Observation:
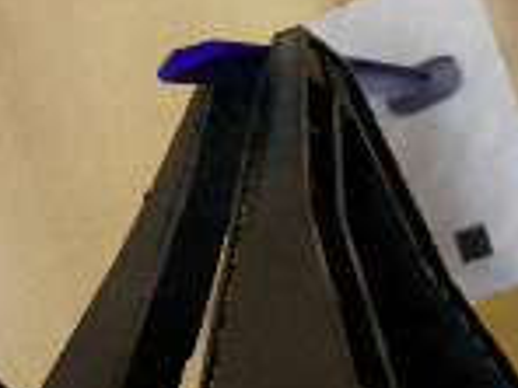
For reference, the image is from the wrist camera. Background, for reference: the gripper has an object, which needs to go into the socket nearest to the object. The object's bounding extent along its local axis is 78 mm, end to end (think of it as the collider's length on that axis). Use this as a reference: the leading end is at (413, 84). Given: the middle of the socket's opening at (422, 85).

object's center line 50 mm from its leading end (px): (287, 70)
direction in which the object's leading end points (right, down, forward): [0.49, 0.05, 0.87]
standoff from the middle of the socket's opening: 2.6 mm
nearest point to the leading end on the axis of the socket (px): (416, 84)
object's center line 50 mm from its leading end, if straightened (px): (268, 60)
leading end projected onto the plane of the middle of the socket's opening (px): (418, 85)
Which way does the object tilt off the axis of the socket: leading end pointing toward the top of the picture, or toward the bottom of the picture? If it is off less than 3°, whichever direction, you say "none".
none
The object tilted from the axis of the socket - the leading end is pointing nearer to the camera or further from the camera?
further
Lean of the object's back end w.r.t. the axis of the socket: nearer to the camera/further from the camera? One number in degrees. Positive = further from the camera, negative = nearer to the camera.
-4.0
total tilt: 4.2°
